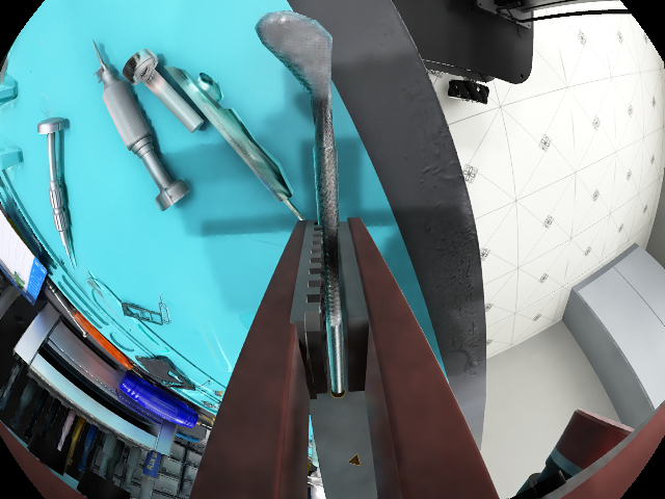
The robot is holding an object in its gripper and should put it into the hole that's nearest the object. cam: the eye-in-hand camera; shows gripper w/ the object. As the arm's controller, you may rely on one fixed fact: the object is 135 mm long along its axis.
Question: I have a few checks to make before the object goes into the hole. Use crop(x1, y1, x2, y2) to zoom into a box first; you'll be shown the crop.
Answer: crop(290, 340, 400, 450)
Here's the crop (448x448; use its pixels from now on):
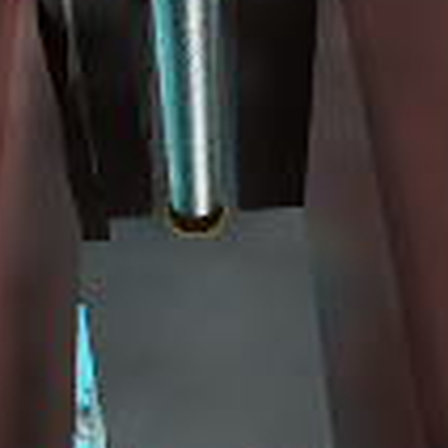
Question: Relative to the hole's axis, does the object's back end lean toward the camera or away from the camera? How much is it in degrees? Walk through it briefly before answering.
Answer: Leading end at [195, 200]
30 mm back along its center line: [186, 40]
If it were straight, that would be at [194, 58]
The difference has a component of 18.6 px away from the camera
At about 8.93 px/mm, that's 18.6 / 8.93 = 2.1 mm
Its back end leans asin(2.1 / 30) = 4° that way, so its leading end points toward the camera
Final answer: away, 4 degrees
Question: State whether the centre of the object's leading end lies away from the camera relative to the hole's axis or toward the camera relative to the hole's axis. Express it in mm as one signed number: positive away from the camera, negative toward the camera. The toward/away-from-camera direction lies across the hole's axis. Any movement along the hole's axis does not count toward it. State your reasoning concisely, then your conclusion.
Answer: Leading end at [195, 200], hole at [196, 211]
Gap along the axis ≈ 1.3 mm
Pushed straight in, it lands at [195, 205]
Its miss has a component of 6.0 px away from the camera
Scale that way ≈ 7.67 px/mm
Offset = 6.0 / 7.67 = 0.8 mm
Final answer: +0.8
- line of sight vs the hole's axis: 25 degrees
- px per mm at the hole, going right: 8.9
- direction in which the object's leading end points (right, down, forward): [0.04, 0.87, 0.49]
